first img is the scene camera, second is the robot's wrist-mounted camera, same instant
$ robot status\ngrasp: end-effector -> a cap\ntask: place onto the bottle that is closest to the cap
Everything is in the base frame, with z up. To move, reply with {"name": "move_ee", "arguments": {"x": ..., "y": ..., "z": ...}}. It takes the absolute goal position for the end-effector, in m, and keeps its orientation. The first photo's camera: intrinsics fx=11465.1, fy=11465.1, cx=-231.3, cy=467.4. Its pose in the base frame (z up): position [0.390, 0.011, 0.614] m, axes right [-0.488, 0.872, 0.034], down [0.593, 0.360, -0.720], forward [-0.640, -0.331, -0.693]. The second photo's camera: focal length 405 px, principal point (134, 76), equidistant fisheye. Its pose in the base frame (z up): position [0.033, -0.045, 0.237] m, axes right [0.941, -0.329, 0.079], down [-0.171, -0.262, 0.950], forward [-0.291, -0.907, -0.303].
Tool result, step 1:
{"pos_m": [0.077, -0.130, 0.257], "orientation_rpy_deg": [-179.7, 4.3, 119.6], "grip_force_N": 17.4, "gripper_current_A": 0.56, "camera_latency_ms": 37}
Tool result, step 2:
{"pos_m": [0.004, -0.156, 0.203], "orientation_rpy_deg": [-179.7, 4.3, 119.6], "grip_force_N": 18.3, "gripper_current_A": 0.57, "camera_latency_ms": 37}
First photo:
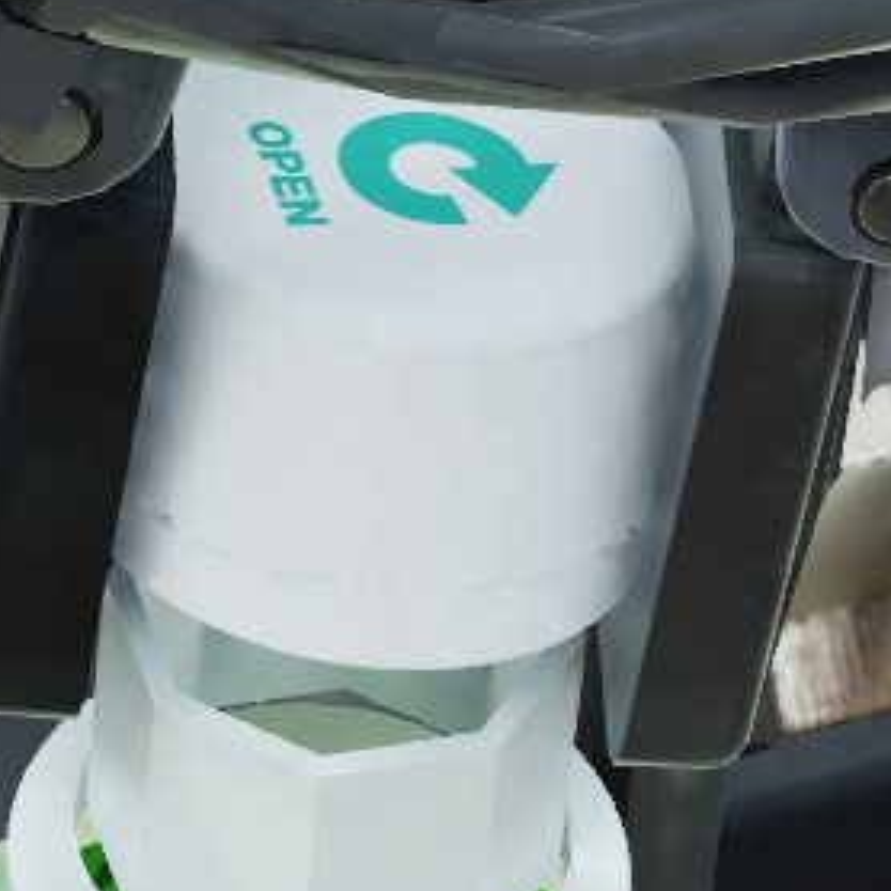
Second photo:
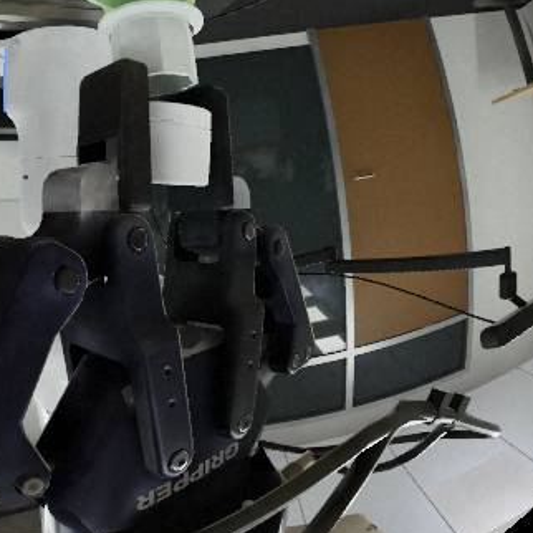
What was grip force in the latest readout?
18.3 N
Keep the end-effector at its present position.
{"name": "move_ee", "arguments": {"x": 0.004, "y": -0.156, "z": 0.203}}
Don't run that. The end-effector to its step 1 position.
{"name": "move_ee", "arguments": {"x": 0.077, "y": -0.130, "z": 0.257}}
